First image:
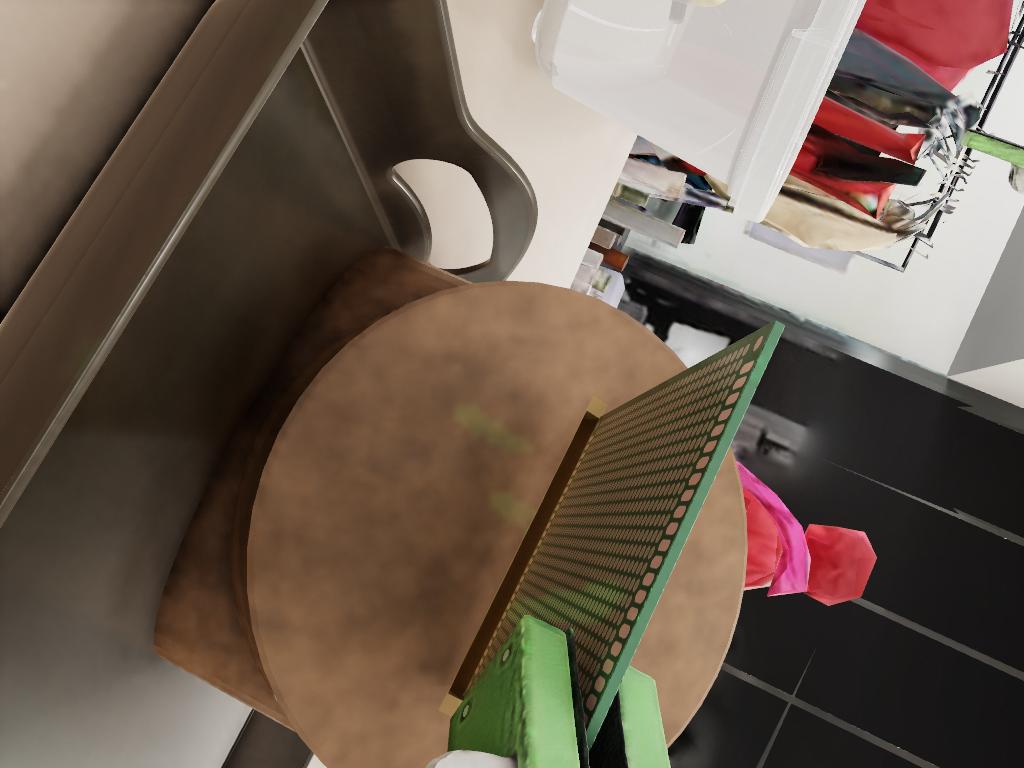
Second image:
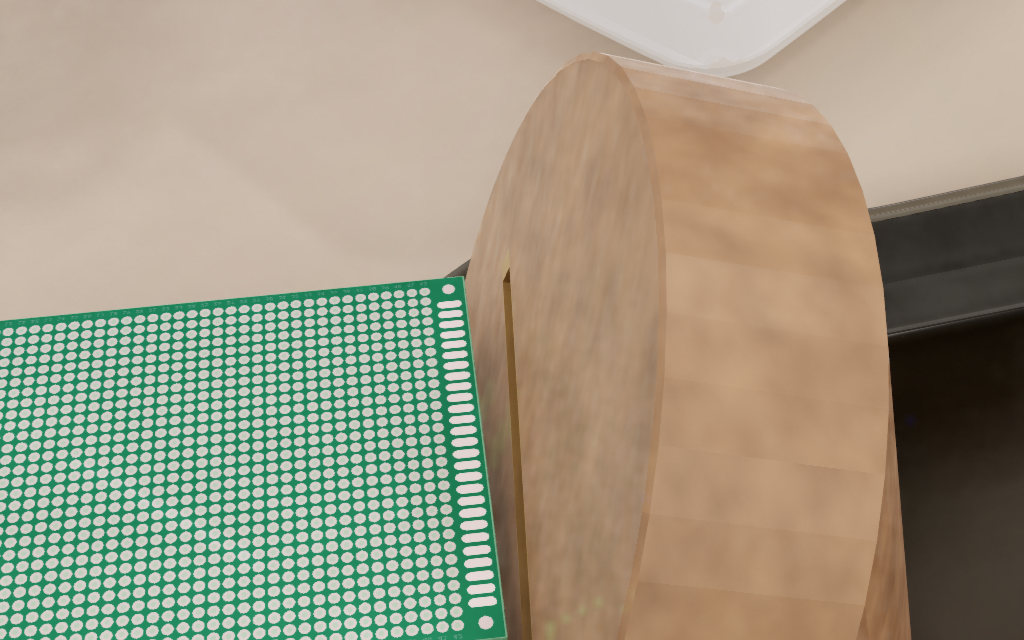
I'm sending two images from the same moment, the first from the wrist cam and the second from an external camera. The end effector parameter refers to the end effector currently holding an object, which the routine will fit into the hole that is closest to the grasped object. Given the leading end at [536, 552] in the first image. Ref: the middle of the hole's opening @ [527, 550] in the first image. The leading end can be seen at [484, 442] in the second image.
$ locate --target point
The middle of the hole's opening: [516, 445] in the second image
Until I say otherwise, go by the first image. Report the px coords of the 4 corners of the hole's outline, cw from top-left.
[586, 410], [600, 419], [463, 700], [447, 693]

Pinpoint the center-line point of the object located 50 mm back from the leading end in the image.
[569, 561]

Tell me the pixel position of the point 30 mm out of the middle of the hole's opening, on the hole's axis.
[579, 564]

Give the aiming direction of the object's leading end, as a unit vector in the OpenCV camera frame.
[-0.11, 0.15, 0.98]

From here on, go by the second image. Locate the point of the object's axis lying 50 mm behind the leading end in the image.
[209, 470]

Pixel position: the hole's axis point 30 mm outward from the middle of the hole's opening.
[355, 424]

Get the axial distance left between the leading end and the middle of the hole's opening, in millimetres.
6.1 mm

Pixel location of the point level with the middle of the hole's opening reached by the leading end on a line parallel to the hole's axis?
[515, 446]

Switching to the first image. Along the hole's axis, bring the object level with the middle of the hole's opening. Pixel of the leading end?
[526, 550]

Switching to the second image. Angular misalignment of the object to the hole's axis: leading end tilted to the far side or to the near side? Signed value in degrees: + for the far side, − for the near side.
-12

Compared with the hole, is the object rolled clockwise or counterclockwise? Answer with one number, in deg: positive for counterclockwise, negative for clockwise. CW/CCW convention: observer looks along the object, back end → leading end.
1

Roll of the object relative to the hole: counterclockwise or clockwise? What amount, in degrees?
Counterclockwise, 1 degree

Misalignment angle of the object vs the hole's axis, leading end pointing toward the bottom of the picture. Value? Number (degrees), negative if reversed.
-13

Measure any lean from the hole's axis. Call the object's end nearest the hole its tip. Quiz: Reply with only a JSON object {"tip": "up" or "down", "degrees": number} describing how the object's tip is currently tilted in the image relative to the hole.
{"tip": "up", "degrees": 13}

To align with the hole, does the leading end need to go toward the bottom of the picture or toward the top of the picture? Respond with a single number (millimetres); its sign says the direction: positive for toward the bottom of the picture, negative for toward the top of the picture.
-0.2
